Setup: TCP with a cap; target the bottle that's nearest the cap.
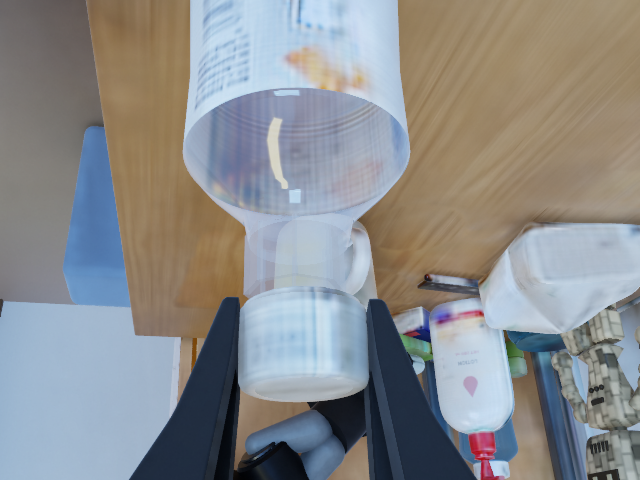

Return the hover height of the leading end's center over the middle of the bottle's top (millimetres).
3.8

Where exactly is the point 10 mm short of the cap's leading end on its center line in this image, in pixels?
(303, 348)

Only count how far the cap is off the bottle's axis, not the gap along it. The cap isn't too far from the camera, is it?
No, it isn't.

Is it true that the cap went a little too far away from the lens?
No

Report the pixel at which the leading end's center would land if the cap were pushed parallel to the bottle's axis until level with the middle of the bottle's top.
(301, 290)

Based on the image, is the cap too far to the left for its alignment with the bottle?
No

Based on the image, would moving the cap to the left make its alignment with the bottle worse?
No

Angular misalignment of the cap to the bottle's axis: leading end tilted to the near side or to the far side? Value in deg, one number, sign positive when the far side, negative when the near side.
-1

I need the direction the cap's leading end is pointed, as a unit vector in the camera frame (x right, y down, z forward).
[-0.03, -0.90, 0.44]

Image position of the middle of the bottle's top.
(294, 293)

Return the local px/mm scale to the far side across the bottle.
1.6

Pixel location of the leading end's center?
(302, 306)

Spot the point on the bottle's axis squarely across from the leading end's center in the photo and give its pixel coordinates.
(295, 309)
